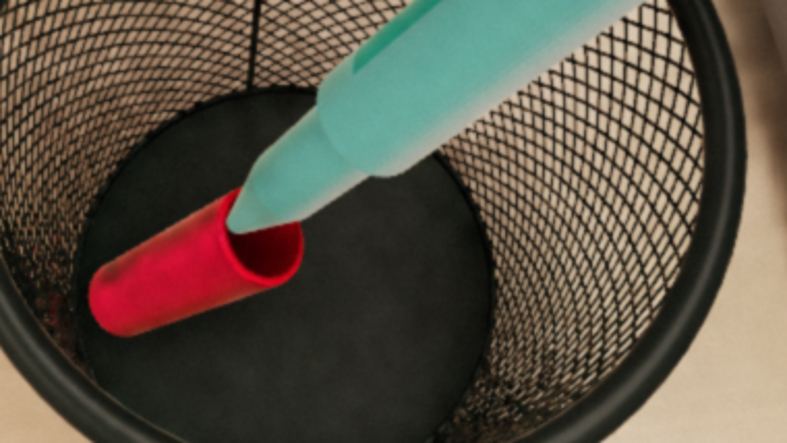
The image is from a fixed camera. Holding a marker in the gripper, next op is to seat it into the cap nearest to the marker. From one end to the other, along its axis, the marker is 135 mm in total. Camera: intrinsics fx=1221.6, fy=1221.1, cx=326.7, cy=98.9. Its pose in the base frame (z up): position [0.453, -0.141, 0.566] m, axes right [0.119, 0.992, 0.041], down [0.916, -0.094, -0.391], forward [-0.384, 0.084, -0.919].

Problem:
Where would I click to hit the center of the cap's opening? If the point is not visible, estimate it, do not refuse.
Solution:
(263, 234)
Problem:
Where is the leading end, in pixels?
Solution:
(234, 225)
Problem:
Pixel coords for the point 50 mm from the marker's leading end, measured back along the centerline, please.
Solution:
(436, 67)
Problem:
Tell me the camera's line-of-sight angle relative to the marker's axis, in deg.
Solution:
38 degrees
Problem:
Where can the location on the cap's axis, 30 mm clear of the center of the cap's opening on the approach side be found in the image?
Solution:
(390, 175)
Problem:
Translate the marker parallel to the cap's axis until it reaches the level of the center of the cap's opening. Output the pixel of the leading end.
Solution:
(221, 231)
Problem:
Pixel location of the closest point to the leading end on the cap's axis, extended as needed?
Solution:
(277, 227)
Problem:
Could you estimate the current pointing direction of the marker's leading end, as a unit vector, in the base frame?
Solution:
[0.08, -0.52, -0.85]
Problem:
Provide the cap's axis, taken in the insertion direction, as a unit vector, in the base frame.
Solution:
[-0.02, -0.59, -0.80]
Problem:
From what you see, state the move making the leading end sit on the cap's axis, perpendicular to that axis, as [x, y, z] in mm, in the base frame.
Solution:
[-0.4, 6.5, -4.8]
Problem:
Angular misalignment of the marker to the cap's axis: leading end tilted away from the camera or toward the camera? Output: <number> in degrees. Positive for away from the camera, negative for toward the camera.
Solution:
2
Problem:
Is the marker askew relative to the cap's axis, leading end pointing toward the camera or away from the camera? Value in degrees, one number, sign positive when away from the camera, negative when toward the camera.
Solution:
2
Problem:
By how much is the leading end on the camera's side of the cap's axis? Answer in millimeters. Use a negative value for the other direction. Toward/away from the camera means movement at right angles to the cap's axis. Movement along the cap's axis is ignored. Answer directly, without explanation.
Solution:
7.4
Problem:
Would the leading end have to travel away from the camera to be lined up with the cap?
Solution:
yes
